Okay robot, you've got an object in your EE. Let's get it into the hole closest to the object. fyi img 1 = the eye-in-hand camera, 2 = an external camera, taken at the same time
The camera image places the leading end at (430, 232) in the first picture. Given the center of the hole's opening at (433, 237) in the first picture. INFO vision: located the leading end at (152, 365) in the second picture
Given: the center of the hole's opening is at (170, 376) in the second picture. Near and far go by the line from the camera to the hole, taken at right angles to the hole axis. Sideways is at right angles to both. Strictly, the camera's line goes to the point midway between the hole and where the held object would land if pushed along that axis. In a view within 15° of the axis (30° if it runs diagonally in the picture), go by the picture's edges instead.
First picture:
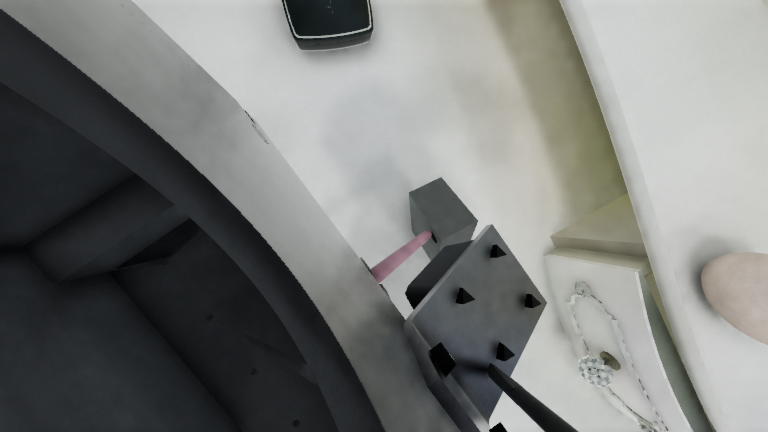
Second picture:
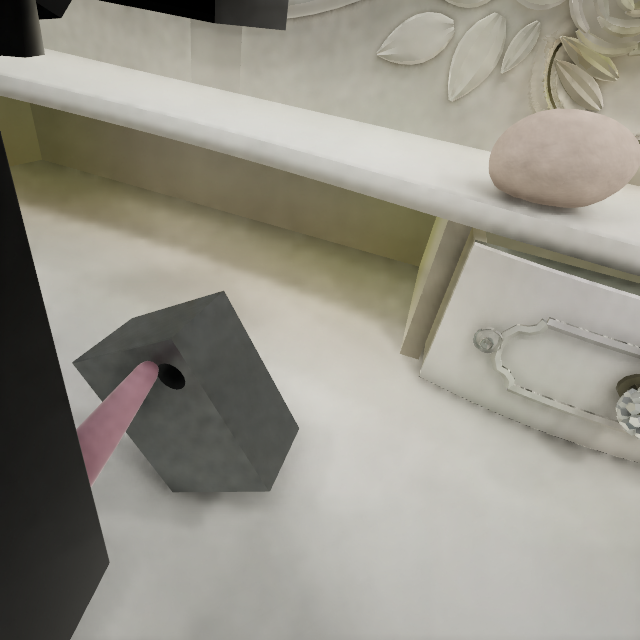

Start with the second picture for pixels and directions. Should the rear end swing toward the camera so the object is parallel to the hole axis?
no
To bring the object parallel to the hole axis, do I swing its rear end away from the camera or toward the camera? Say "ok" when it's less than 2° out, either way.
away
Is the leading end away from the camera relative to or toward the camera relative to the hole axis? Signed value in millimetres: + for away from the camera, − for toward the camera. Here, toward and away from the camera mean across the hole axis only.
+0.1
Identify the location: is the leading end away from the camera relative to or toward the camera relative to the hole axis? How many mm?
0.1 mm away
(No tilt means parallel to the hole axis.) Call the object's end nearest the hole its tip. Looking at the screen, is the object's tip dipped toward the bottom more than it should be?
No
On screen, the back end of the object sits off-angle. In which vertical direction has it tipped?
Down
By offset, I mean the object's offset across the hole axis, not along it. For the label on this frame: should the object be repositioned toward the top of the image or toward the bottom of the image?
Bottom
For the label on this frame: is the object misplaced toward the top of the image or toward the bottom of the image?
Top
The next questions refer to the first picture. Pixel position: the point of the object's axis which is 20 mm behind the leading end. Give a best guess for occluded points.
(406, 250)
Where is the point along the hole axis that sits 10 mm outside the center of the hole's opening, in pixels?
(420, 244)
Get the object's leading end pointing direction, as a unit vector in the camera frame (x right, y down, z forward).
[0.79, -0.59, 0.16]
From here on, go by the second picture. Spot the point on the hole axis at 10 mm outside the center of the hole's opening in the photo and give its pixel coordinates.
(146, 401)
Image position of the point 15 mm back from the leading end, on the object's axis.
(121, 405)
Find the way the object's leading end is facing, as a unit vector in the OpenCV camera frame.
[0.11, -0.51, 0.85]
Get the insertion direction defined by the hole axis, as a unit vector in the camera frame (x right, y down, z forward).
[0.30, -0.50, 0.81]
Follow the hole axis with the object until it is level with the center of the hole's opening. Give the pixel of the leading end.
(155, 362)
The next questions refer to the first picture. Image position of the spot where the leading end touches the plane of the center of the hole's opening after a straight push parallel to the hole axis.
(432, 231)
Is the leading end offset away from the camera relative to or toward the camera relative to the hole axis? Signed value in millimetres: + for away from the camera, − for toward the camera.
-3.8
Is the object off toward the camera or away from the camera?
toward the camera
